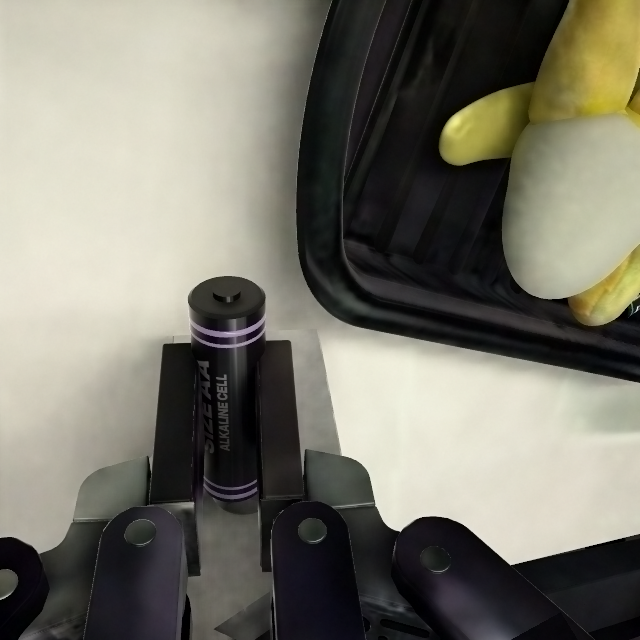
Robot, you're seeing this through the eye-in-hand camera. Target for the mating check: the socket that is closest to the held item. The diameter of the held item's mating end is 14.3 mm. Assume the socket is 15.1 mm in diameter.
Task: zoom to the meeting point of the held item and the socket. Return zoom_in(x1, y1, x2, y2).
zoom_in(90, 280, 410, 600)
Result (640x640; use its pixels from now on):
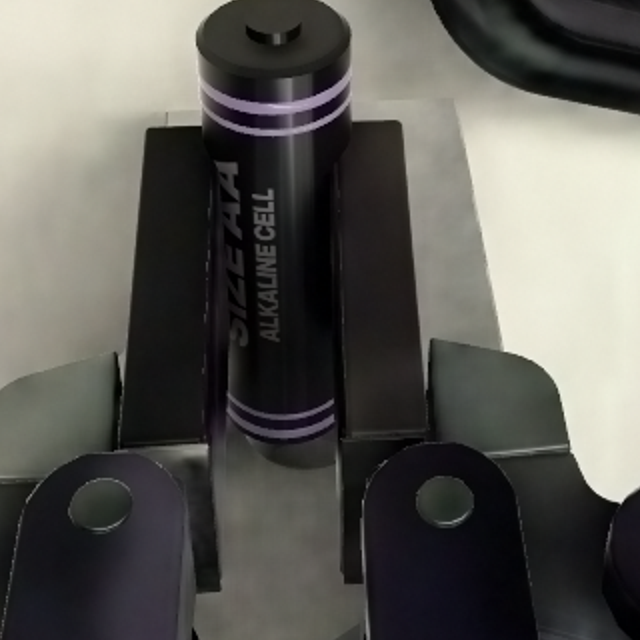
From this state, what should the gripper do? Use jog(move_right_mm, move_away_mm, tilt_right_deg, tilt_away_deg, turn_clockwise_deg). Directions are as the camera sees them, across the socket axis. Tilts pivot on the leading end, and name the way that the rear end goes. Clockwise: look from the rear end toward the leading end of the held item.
jog(2.2, -0.1, 0, -6, 0)
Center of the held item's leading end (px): (288, 398)
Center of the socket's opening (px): (309, 411)
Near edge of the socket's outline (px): (311, 469)
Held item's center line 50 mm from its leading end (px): (271, 21)
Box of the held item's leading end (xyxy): [223, 351, 352, 448]
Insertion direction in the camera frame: [-0.05, 0.75, 0.66]
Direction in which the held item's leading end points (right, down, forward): [-0.04, 0.81, 0.58]
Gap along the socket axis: 2.6 mm
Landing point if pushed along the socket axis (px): (288, 412)
